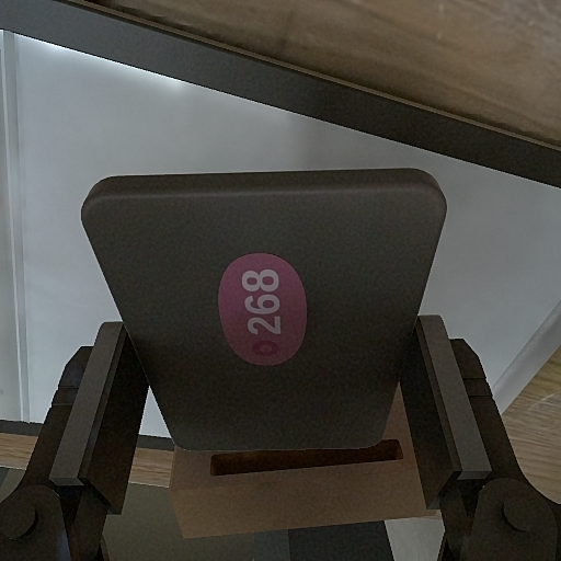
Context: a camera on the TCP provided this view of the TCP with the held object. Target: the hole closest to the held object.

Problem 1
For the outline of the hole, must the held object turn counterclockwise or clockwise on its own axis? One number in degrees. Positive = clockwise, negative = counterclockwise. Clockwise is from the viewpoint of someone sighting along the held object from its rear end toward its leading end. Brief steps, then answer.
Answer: Across its leading end, its midline runs from [187, 443] to [371, 439]
Matched to the hole, that would run from [186, 449] to [370, 433]
So it's rolled about 4° clockwise
Answer: -4
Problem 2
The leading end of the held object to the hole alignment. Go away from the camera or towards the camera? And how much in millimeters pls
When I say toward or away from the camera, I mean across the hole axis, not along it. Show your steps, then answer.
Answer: Leading end at [278, 441], hole at [306, 457]
Gap along the axis ≈ 14.5 mm
Pushed straight in, it lands at [280, 467]
Its miss has a component of 9.4 px towards the camera
Scale that way ≈ 2.62 px/mm
Offset = 9.4 / 2.62 = 3.6 mm
Answer: 3.6 mm away
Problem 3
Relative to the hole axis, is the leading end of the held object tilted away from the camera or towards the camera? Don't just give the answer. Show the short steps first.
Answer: If it were straight, the held object would be seen about 35° from end-on
It's seen about 26° from end-on
Its rear end leans 35 - 26 = 9° towards the camera, so its leading end points away from the camera
Answer: Away
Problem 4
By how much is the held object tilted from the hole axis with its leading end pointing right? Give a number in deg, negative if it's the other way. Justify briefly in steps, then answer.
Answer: Leading end at [278, 441]
50 mm back along its center line: [272, 347]
If it were straight, that would be at [270, 324]
The difference has a component of 2.0 px right
At about 3.94 px/mm, that's 2.0 / 3.94 = 0.5 mm
Its rear end leans asin(0.5 / 50) = 1° that way, so its leading end points left
Answer: -1
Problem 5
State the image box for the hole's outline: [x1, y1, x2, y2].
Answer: [209, 438, 405, 476]
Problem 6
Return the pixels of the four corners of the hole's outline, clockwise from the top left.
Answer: [211, 454], [398, 438], [405, 459], [209, 476]
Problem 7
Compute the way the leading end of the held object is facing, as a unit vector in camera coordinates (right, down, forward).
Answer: [0.03, 0.72, 0.70]
